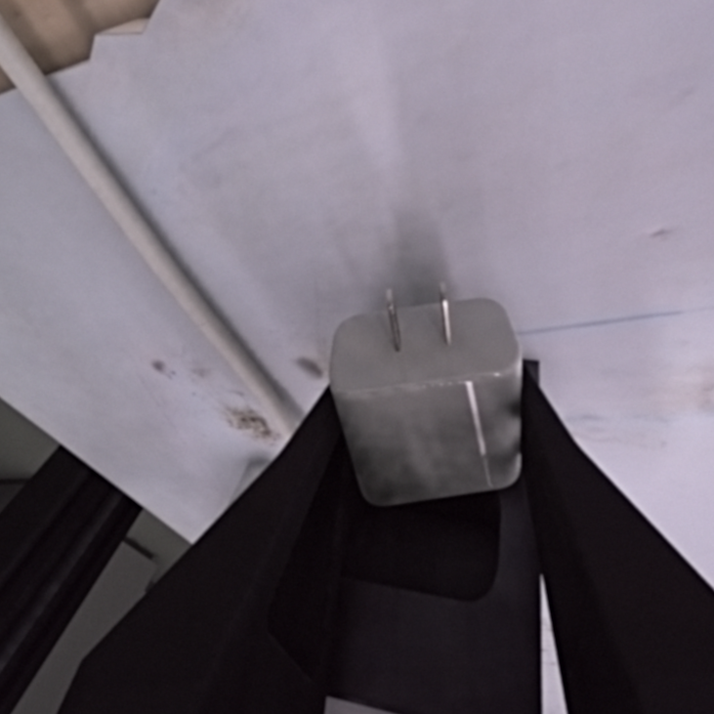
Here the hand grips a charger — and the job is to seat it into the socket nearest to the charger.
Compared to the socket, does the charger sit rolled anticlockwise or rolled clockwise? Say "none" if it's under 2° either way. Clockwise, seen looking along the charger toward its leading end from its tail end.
anticlockwise

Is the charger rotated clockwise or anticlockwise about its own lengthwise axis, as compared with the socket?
anticlockwise

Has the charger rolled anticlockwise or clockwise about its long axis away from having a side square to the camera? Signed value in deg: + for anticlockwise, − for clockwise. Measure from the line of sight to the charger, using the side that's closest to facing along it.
-0.8
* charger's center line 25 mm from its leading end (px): [431, 401]

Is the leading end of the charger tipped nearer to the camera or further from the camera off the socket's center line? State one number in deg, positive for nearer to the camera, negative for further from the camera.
4.1

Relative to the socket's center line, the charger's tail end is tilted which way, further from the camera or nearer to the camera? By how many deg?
further, 4.1°
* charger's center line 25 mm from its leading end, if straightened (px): [432, 406]
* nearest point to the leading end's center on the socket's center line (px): [407, 515]
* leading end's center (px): [438, 455]

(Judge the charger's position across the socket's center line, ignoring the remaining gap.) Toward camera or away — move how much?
14.9 mm toward the camera.

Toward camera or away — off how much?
14.9 mm away from the camera.
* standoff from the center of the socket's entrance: 2.9 mm
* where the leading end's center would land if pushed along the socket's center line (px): [439, 460]

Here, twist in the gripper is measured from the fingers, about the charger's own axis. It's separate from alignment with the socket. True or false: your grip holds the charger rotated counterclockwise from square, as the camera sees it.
True

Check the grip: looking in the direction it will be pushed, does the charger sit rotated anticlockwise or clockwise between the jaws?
It sits rotated anticlockwise between the jaws.
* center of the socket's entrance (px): [408, 520]
